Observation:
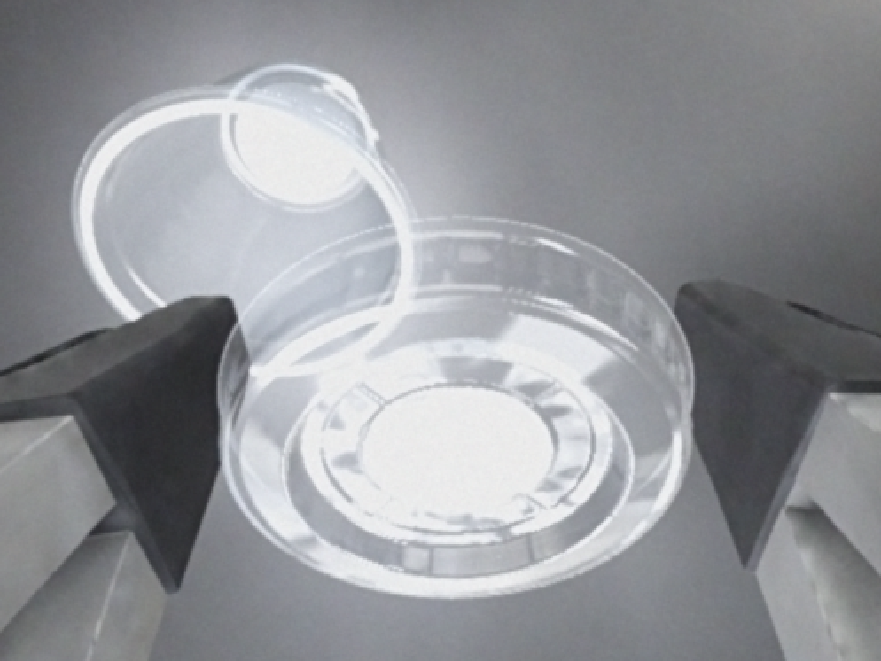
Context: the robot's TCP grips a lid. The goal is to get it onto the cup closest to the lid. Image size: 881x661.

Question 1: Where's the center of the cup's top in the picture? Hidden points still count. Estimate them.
(251, 257)

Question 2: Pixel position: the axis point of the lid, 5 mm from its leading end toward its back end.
(458, 457)

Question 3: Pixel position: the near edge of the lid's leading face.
(526, 223)

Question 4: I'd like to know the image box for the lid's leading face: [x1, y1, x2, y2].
[219, 218, 692, 552]

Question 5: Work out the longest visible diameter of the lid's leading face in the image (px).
473 px

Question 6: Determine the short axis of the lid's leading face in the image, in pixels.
334 px

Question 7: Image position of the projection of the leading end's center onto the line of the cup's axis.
(192, 407)

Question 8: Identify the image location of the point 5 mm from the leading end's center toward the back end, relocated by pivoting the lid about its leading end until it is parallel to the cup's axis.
(458, 457)

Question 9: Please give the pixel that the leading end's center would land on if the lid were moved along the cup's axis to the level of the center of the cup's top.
(456, 269)

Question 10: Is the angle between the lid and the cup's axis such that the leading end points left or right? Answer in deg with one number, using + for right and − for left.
0

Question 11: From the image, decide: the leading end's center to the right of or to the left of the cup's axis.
right

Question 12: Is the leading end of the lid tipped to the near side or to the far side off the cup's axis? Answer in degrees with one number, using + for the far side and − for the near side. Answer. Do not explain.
0

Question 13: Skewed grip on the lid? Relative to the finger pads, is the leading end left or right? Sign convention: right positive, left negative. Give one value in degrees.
0
